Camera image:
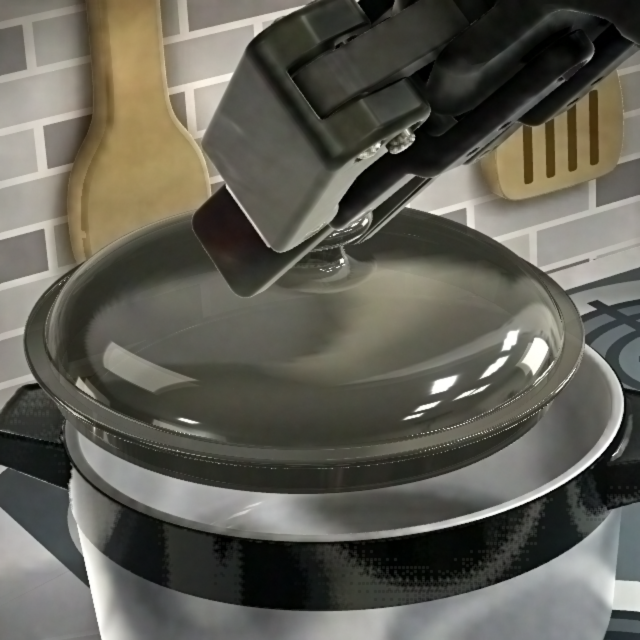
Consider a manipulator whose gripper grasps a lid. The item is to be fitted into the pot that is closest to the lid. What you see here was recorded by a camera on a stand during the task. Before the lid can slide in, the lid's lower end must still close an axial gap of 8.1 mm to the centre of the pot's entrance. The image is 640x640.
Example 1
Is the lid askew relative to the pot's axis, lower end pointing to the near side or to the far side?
far side
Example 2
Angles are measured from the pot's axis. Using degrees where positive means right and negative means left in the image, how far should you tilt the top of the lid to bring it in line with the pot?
-3°
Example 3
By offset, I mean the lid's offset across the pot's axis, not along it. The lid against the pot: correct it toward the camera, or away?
toward the camera
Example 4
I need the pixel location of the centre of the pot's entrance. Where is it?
[343, 403]
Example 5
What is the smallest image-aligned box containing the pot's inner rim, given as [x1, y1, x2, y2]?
[77, 297, 609, 532]
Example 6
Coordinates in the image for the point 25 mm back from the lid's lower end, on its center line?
[304, 264]
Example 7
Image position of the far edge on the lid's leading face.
[299, 259]
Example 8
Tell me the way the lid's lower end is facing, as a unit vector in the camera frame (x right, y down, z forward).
[0.00, 0.90, 0.45]
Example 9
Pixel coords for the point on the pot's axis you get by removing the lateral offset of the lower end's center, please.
[341, 370]
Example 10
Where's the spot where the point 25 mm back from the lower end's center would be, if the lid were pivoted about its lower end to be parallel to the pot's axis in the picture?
[297, 262]
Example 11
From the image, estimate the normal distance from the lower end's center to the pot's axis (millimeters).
8.6 mm
